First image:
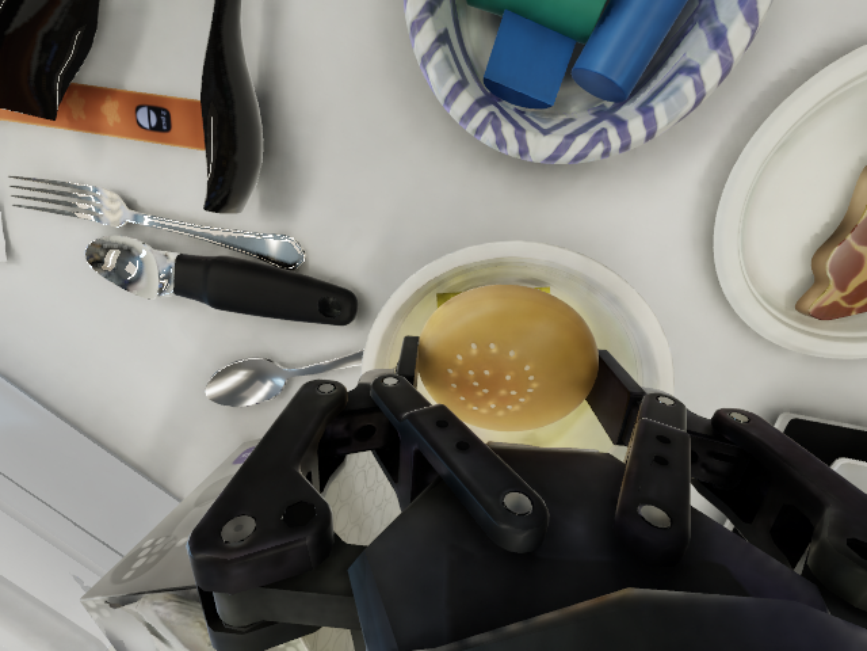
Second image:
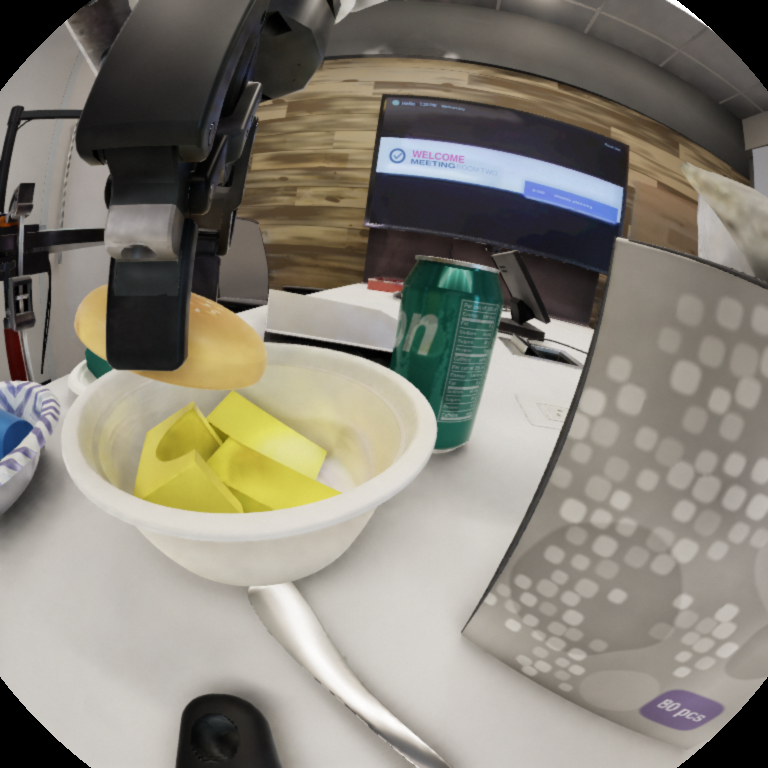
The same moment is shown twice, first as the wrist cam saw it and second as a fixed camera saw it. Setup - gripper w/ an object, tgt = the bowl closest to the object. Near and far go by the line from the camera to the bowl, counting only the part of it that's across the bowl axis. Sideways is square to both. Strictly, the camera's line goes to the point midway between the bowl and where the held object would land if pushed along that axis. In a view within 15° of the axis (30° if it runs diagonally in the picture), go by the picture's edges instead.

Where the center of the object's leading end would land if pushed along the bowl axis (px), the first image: (502, 340)
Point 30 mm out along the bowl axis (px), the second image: (245, 319)
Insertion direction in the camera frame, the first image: [0.15, -0.31, 0.94]

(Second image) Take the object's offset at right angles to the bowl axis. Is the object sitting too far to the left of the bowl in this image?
Yes

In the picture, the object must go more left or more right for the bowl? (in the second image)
More right
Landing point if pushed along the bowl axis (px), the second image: (174, 399)

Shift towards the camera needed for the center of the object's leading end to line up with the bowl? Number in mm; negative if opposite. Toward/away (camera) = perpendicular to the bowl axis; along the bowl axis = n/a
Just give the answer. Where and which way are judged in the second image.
-2.4
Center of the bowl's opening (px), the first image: (507, 395)
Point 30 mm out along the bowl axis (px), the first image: (509, 429)
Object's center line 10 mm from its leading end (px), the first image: (503, 374)
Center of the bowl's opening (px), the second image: (245, 391)
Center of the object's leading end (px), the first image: (503, 358)

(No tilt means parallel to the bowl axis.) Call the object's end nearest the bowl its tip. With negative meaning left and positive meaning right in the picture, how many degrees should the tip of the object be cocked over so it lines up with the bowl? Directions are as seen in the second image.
20°

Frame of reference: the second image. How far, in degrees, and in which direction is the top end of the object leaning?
20° to the right
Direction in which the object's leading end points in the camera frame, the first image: [0.14, -0.61, 0.78]
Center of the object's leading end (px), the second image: (169, 344)
